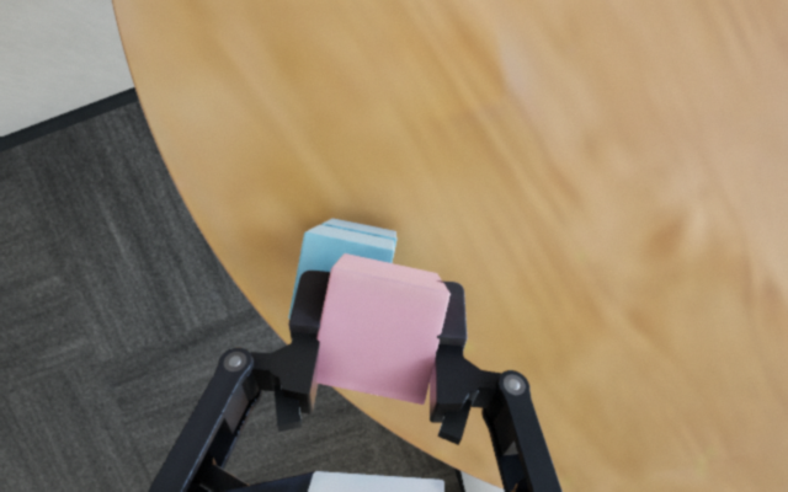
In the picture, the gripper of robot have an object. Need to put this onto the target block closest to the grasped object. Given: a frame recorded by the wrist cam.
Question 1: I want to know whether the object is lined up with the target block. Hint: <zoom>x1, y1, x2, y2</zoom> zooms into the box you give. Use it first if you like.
<zoom>230, 140, 530, 440</zoom>
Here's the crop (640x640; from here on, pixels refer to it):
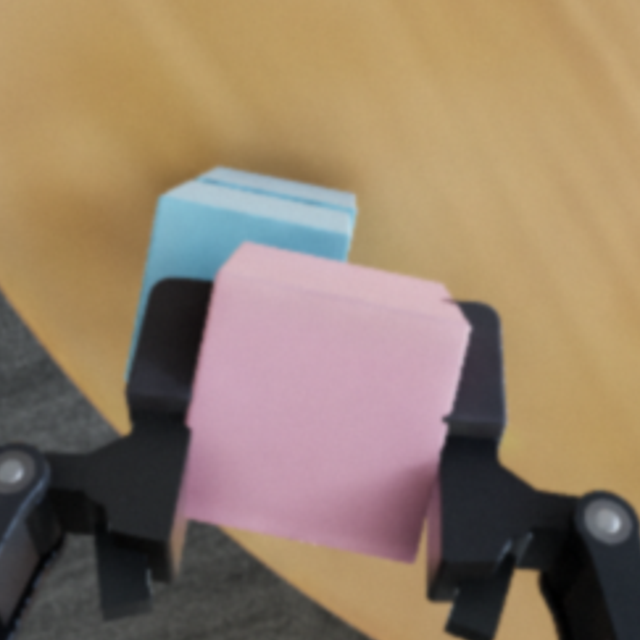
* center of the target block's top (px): [236, 309]
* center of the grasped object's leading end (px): [322, 360]
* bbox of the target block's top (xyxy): [121, 193, 353, 422]
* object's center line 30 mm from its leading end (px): [317, 420]
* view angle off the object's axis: 13.5°
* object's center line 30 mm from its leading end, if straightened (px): [316, 427]
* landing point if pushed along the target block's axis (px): [323, 347]
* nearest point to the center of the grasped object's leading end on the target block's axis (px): [230, 320]
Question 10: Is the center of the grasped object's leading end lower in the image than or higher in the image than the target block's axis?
lower
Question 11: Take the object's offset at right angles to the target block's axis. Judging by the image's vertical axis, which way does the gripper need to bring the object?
Up
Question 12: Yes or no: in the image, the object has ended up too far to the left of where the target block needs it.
No
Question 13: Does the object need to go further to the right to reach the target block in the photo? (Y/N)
N
